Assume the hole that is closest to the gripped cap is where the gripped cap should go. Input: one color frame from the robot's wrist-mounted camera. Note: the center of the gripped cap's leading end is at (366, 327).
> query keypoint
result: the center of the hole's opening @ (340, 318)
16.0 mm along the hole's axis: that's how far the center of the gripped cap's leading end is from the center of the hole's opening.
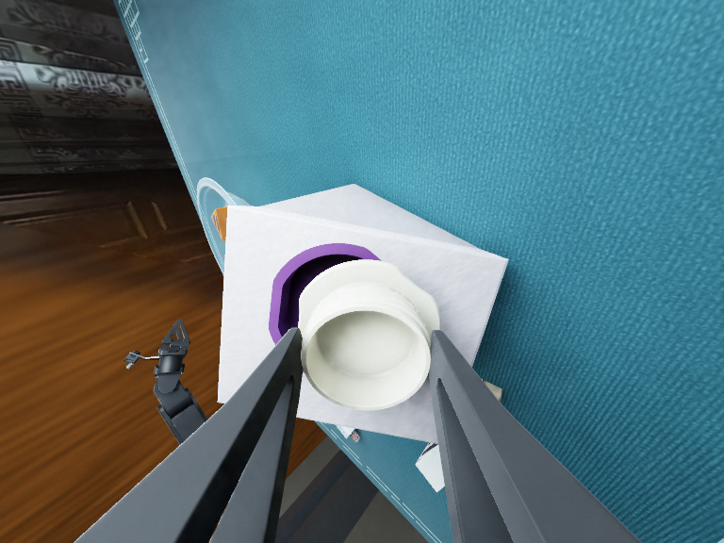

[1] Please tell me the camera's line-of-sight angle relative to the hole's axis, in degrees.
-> 26°
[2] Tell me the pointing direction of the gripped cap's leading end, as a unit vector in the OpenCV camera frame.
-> [0.03, -0.35, 0.94]
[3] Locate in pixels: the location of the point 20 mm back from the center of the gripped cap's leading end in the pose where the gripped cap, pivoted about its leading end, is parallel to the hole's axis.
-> (364, 353)
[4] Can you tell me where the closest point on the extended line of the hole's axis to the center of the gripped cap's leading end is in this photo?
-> (335, 333)
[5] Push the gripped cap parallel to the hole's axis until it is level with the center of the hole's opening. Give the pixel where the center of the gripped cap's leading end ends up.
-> (367, 313)
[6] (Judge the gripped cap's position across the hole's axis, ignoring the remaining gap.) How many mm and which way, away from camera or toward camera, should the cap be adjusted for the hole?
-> 5 mm away from the camera.
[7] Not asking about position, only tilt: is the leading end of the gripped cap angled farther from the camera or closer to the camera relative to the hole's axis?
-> closer
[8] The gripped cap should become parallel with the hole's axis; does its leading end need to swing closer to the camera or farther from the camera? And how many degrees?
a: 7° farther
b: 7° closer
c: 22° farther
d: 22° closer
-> a
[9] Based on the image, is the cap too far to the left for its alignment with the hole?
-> No
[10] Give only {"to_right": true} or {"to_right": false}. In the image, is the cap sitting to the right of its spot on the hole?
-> {"to_right": true}
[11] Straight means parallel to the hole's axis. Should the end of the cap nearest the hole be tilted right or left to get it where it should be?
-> right
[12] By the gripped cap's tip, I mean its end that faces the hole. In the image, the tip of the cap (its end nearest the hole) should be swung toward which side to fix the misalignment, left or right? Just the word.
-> right
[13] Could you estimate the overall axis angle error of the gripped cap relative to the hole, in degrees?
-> 7°
